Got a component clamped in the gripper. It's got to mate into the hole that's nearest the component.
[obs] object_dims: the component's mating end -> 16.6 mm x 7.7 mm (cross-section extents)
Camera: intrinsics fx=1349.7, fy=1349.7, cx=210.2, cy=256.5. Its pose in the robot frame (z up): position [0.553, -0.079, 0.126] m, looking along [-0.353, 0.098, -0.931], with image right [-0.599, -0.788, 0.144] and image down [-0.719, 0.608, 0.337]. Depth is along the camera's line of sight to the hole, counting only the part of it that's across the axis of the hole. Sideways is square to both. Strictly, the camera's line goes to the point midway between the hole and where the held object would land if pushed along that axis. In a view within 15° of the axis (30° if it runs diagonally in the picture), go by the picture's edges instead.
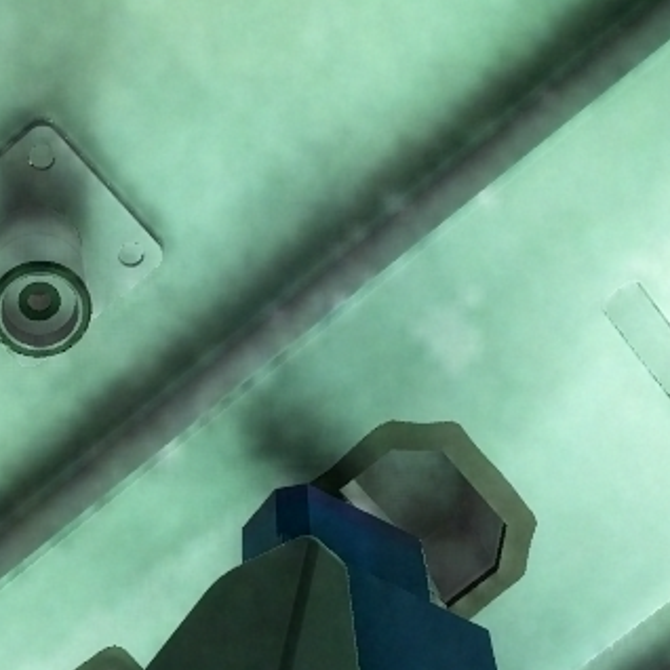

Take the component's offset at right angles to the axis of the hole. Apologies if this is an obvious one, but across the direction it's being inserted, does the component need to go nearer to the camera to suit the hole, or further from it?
further
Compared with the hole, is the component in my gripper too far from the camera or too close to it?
It's too close to the camera.
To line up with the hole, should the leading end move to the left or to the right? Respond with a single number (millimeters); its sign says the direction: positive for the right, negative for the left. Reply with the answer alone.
8.8
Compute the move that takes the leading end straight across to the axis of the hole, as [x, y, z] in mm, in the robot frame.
[-8.6, -7.2, 0.0]
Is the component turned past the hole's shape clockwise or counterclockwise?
counterclockwise
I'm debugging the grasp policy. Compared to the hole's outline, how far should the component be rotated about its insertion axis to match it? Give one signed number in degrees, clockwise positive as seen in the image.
22.0°
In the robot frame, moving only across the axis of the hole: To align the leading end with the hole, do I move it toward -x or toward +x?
-x
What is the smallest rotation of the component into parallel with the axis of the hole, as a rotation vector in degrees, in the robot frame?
[14, 4, 0]
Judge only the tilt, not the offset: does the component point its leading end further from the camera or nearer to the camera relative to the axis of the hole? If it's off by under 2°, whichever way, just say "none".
Nearer
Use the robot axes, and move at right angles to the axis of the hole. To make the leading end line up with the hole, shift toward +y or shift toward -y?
-y
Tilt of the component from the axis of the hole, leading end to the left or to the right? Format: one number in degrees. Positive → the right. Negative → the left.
13.2
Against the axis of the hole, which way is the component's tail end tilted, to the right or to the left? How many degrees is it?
Left, 13.2°
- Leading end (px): [340, 538]
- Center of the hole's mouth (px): [436, 521]
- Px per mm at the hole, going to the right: 10.3
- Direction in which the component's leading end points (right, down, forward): [0.01, -0.52, 0.85]
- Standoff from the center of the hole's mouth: 5.6 mm
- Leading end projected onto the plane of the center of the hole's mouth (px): [326, 506]
